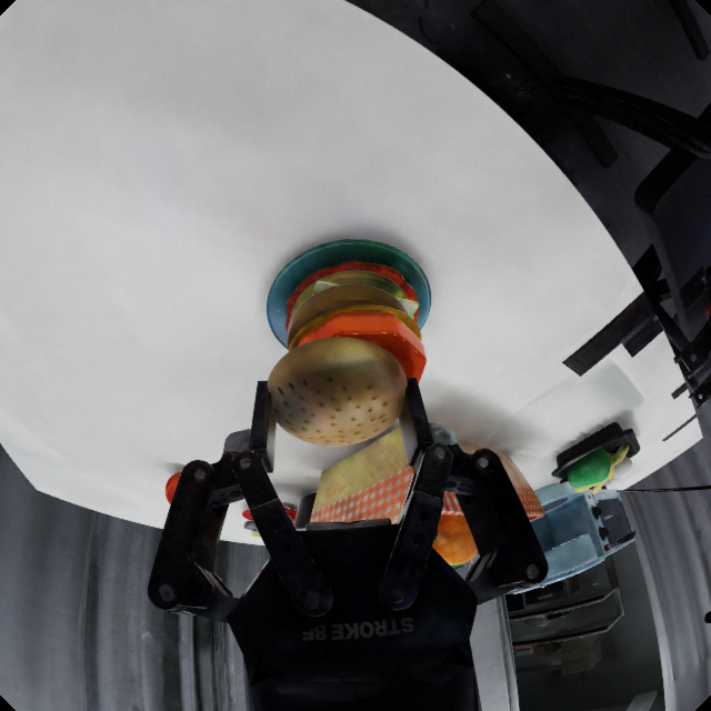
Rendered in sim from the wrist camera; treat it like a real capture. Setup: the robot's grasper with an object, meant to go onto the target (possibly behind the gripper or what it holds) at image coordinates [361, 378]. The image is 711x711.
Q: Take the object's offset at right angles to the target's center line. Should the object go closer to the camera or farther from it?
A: Closer
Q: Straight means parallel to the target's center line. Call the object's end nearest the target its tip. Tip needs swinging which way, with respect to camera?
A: Toward the camera.
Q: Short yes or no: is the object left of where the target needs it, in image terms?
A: Yes
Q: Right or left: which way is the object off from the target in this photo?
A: It's off to the left.
